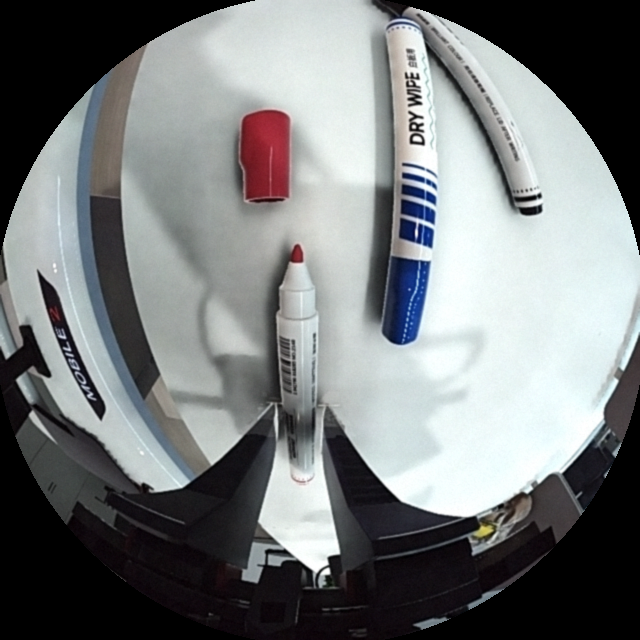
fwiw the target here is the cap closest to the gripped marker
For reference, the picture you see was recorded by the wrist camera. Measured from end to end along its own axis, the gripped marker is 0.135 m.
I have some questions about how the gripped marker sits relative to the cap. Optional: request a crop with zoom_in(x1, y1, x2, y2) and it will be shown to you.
zoom_in(210, 170, 380, 340)
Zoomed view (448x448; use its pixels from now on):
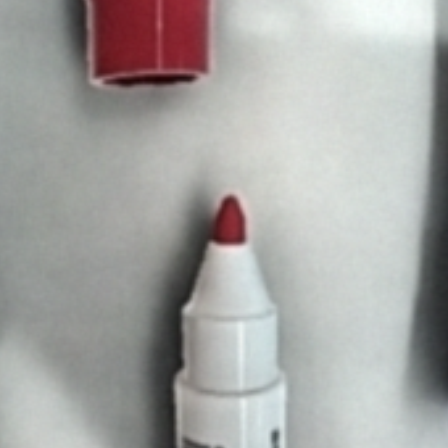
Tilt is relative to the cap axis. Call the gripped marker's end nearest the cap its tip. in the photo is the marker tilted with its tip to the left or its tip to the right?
right
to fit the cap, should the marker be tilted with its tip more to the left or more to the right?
left
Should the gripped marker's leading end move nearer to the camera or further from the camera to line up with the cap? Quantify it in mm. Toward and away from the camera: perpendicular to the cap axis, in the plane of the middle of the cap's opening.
Hard to tell from this view: somewhere between 4.0 mm nearer and 8.0 mm further. I'd look again from closer, or from another side.
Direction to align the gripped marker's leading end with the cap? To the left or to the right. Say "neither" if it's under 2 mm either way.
Left
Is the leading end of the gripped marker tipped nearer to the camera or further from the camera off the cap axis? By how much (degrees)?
1.9° further
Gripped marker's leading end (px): (230, 195)
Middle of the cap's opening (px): (150, 79)
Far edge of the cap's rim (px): (153, 84)
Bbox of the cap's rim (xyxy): [101, 73, 199, 85]
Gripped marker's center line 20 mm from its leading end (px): (229, 350)
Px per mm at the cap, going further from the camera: 1.0
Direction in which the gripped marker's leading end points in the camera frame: [0.03, -0.93, -0.37]
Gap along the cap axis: 15.1 mm
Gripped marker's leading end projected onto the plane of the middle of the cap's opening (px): (229, 74)
